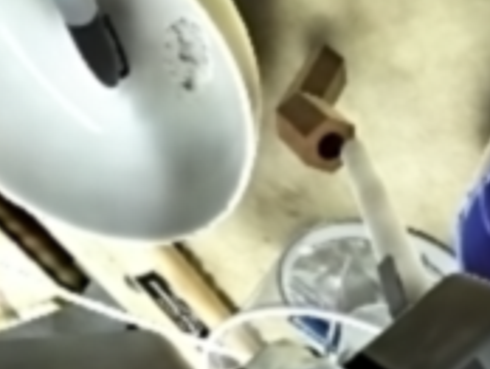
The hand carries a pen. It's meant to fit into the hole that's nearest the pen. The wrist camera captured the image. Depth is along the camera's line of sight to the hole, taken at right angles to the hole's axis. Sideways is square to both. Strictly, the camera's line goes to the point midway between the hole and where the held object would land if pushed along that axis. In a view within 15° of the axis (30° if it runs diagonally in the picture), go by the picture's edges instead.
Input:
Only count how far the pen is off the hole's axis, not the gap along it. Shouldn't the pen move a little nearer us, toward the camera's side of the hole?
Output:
Yes
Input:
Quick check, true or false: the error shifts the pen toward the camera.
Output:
False
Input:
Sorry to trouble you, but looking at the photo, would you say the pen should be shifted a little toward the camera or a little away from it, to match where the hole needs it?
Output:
toward
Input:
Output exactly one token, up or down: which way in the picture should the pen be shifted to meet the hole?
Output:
down
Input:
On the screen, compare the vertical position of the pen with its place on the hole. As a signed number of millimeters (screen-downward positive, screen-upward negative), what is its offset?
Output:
-3.4 mm
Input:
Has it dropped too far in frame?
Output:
No
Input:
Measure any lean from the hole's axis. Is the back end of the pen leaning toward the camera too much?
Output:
Yes
